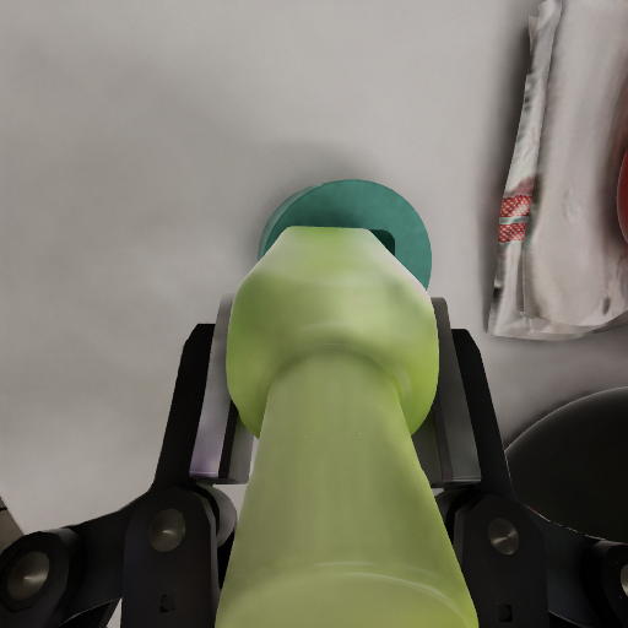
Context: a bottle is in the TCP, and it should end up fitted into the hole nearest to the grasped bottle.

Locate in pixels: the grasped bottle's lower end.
[326, 272]
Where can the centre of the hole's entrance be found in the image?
[350, 274]
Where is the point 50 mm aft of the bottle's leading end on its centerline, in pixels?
[330, 320]
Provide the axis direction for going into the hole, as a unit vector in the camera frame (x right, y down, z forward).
[-0.19, -0.32, 0.93]
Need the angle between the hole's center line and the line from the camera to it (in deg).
21.1°
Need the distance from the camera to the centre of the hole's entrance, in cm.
14.9 cm
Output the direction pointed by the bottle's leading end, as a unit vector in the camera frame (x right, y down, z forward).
[0.02, -0.37, 0.93]
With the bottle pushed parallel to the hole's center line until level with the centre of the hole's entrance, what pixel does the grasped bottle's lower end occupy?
[323, 269]
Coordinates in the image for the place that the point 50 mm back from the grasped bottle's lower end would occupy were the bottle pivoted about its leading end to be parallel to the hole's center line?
[368, 310]
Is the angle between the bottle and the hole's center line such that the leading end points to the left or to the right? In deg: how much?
Right, 11.9°
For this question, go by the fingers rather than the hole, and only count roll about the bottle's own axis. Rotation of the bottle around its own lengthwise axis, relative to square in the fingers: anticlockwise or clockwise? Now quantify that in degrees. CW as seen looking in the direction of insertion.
Clockwise, 0.2°
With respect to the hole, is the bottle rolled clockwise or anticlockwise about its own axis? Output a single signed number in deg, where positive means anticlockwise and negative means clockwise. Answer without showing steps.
-1.7
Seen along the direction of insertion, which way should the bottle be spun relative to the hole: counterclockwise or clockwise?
It should be spun counterclockwise.
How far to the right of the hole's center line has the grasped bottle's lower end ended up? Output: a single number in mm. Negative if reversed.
-12
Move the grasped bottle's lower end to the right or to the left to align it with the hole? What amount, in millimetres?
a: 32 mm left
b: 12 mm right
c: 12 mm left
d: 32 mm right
b
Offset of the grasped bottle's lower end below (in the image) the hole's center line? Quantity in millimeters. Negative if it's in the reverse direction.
-2
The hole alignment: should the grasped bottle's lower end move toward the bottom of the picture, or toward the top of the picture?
Down
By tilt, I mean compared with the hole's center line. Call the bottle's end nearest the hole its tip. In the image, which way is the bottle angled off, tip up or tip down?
Tip up
